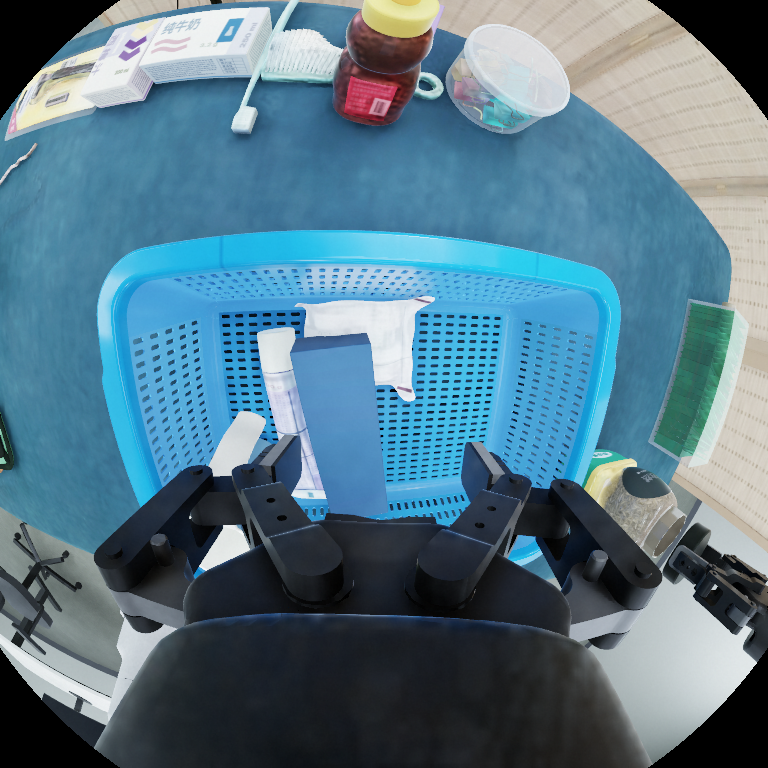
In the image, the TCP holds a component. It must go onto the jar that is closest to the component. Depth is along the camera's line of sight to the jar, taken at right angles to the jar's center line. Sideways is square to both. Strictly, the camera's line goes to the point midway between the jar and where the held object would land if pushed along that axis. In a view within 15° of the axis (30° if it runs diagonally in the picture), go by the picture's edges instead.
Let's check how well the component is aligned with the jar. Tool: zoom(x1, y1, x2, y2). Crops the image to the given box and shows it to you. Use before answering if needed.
zoom(590, 490, 700, 600)
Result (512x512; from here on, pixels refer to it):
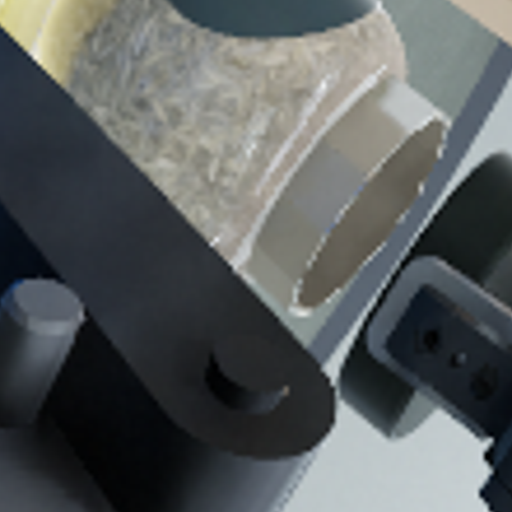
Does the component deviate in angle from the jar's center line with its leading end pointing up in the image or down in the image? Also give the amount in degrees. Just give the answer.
5° down
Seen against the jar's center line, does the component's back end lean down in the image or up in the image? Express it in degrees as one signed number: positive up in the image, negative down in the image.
5
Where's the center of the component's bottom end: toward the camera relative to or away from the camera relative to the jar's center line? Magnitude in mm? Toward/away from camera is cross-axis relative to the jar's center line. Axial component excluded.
Unclear from this view: somewhere between 12 mm toward and 9 mm away. A closer look or another angle would help.
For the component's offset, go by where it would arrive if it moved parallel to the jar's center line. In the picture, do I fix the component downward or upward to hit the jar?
Fix it upward in the picture.
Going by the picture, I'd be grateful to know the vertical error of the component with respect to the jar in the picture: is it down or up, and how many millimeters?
Down, 2 mm
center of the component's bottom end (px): (423, 274)
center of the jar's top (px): (373, 216)
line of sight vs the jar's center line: 76°
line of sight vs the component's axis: 78°
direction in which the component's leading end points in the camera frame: [-0.20, -0.23, 0.95]
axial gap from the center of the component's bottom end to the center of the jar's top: 21 mm
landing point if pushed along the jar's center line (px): (363, 221)
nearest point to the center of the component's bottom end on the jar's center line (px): (433, 269)
